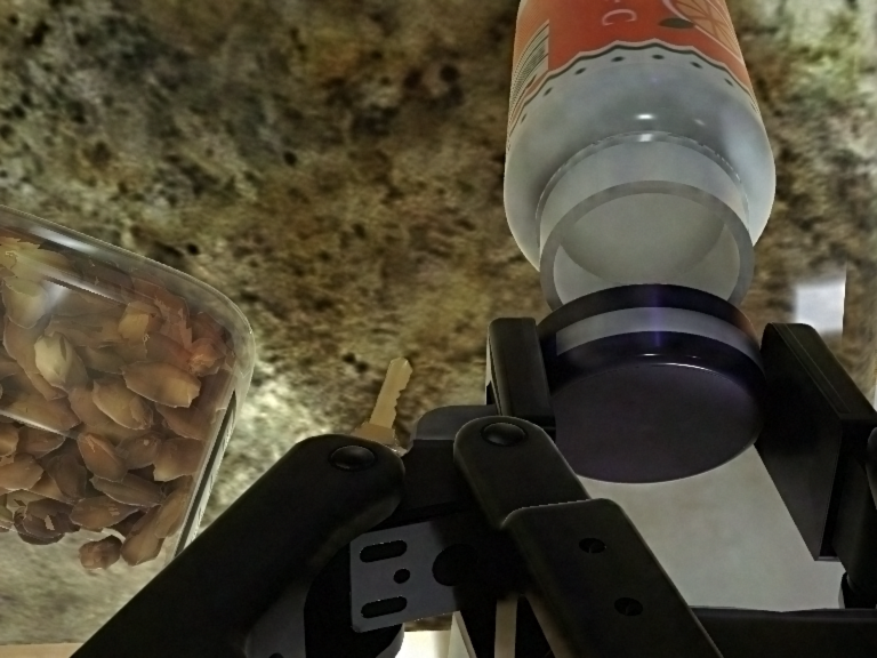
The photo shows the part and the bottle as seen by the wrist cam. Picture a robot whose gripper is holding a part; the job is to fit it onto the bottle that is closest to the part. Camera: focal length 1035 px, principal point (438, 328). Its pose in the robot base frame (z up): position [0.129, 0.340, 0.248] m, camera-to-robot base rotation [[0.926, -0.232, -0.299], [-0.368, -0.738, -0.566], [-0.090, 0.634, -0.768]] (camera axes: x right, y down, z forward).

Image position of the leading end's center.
(637, 356)
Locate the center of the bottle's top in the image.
(645, 271)
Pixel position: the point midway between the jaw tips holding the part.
(641, 369)
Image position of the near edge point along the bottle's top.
(636, 180)
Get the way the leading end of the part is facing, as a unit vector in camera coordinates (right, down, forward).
[0.04, -0.79, 0.61]
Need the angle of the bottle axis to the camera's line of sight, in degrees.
36.5°
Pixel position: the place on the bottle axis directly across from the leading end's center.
(648, 299)
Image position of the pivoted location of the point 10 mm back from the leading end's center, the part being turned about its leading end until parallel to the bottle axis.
(641, 395)
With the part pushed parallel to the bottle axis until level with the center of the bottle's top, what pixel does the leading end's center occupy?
(635, 327)
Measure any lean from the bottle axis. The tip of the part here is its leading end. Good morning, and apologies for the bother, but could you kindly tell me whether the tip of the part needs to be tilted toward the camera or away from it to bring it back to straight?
Away
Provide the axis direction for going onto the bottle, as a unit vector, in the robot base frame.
[0.00, 0.00, -1.00]
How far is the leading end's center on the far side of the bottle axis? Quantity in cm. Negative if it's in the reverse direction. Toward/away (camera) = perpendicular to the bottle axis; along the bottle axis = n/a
1.2
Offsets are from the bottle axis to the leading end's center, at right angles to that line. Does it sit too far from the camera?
Yes.
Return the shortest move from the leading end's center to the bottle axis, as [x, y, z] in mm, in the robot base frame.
[4.8, 11.4, 0.0]
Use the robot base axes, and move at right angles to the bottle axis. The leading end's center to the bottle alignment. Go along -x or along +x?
+x
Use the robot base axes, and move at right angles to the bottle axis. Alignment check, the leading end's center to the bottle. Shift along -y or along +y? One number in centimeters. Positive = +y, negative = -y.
1.1
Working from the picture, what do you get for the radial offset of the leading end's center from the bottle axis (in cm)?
1.2 cm
